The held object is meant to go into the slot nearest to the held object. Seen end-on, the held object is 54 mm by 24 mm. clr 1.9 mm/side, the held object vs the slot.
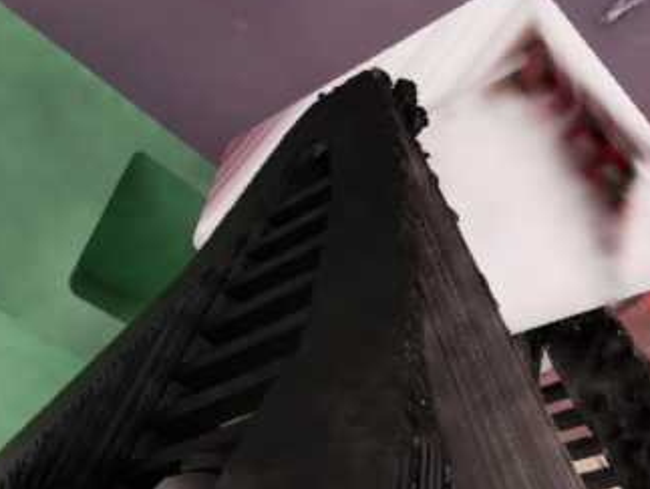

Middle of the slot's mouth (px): (236, 296)
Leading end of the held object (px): (311, 261)
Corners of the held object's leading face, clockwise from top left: (226, 139), (401, 271), (392, 376), (185, 247)
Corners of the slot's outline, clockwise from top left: (136, 146), (350, 302), (332, 441), (63, 288)
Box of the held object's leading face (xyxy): [185, 139, 401, 376]
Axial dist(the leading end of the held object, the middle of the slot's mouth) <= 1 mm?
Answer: No
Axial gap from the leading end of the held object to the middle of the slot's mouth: 5.3 mm
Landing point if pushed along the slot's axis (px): (291, 270)
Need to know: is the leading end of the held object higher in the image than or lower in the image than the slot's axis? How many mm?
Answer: Higher, 0.1 mm
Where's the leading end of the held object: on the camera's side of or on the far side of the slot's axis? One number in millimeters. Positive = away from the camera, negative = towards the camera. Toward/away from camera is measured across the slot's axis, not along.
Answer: 16.2
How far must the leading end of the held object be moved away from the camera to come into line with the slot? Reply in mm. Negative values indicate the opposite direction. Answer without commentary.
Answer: -16.2
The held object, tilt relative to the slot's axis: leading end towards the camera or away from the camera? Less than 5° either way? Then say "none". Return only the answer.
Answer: none
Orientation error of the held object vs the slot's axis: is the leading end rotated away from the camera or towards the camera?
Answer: Away
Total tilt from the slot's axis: 3°
